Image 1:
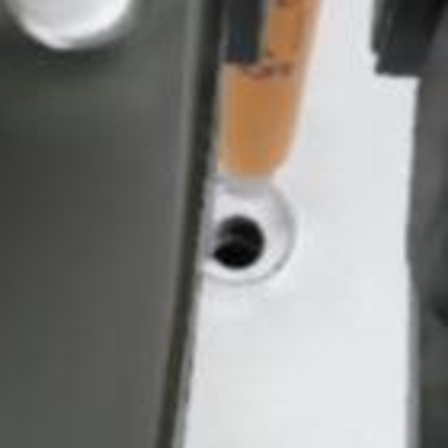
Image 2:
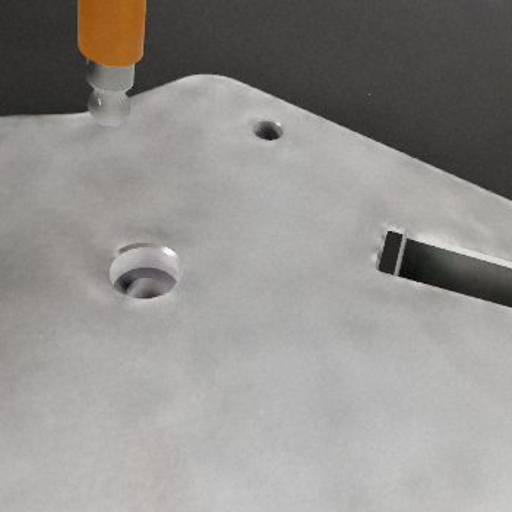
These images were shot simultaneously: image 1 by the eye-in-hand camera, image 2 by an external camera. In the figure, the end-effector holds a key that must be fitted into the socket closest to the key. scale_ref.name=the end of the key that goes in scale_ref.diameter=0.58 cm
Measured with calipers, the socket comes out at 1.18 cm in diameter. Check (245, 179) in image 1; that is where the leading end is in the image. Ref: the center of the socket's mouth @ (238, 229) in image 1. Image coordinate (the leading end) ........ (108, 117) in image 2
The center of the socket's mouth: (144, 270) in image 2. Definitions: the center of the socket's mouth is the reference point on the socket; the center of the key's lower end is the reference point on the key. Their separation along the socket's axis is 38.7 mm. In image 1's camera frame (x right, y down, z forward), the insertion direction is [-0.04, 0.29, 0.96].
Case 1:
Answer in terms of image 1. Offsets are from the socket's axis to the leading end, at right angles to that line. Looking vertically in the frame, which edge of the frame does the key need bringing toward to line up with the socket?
The top edge

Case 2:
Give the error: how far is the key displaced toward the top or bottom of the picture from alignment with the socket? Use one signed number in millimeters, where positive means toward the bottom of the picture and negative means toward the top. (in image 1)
+5 mm

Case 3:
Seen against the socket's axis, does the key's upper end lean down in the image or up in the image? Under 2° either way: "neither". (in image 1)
Up

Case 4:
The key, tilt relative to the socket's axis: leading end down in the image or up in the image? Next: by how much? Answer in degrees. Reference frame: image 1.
5° down

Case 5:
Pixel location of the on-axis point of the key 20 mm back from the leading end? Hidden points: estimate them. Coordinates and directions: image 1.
(256, 101)

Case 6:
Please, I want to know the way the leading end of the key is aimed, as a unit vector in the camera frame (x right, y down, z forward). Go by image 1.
[-0.06, 0.38, 0.92]

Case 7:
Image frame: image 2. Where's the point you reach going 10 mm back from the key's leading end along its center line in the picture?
(110, 58)

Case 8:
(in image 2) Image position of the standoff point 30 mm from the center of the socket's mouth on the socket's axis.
(138, 149)

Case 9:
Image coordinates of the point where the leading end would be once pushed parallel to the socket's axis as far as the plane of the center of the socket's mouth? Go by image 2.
(123, 283)

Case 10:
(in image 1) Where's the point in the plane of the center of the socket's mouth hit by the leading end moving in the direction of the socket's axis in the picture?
(236, 268)

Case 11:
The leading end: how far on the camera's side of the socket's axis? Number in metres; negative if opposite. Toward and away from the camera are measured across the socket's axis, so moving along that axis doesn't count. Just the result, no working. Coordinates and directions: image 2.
0.003

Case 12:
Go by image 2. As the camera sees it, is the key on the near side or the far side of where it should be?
the near side

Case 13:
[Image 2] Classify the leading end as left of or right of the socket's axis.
Left

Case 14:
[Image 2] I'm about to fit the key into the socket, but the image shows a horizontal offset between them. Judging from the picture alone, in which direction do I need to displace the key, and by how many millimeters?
Right, 4 mm.
